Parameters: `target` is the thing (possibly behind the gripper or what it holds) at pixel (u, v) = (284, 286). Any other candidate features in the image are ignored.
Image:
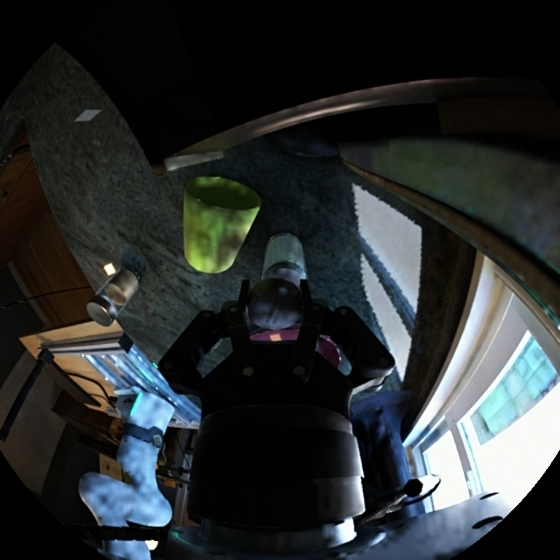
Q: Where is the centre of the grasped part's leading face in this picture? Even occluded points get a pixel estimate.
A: (274, 299)
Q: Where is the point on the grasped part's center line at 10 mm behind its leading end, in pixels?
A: (274, 307)
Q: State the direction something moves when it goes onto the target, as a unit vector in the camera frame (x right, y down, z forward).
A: [0.02, -0.55, 0.84]
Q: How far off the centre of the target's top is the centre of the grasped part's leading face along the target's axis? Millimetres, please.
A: 22 mm
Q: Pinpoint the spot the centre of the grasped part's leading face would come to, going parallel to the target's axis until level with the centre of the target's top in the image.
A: (275, 284)
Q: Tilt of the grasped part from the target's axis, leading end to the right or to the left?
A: Left
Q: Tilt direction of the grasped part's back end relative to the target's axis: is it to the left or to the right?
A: Right
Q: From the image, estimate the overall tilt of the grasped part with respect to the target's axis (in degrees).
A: 3°
